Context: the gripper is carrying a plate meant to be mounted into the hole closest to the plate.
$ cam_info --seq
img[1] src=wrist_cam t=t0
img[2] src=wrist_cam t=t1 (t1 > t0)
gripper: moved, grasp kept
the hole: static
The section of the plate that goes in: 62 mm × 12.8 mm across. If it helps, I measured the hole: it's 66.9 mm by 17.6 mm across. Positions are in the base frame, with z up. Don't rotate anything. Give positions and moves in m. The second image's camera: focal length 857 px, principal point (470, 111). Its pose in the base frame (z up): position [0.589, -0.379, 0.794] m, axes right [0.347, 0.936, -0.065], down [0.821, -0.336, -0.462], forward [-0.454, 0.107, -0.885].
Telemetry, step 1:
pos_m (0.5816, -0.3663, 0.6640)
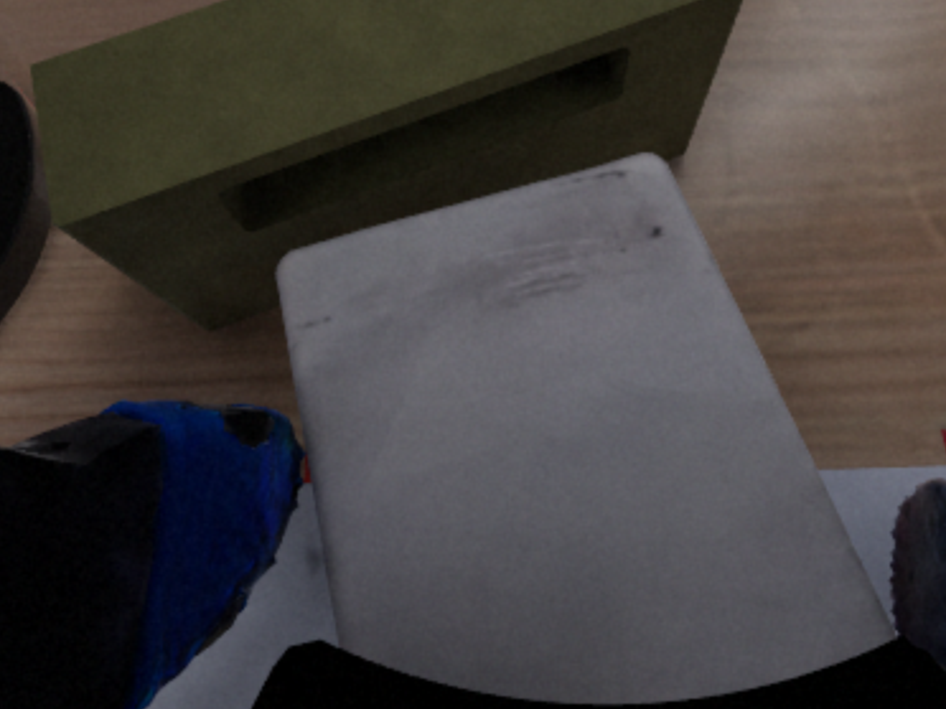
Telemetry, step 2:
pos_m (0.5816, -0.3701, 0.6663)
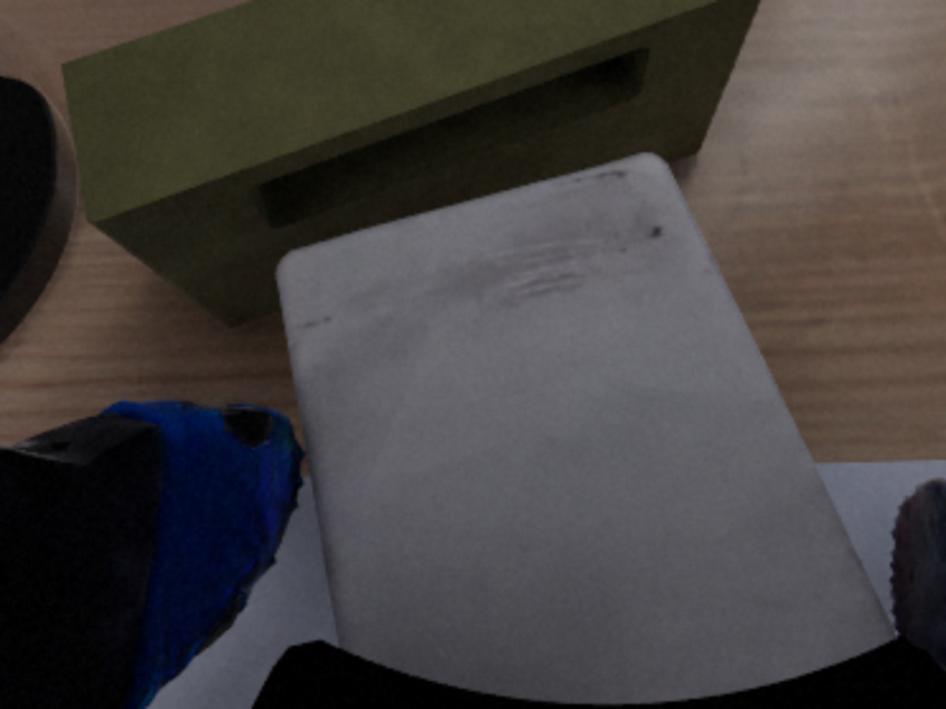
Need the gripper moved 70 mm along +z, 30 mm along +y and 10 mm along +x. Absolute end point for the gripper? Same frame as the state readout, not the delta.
(0.5916, -0.3401, 0.7363)
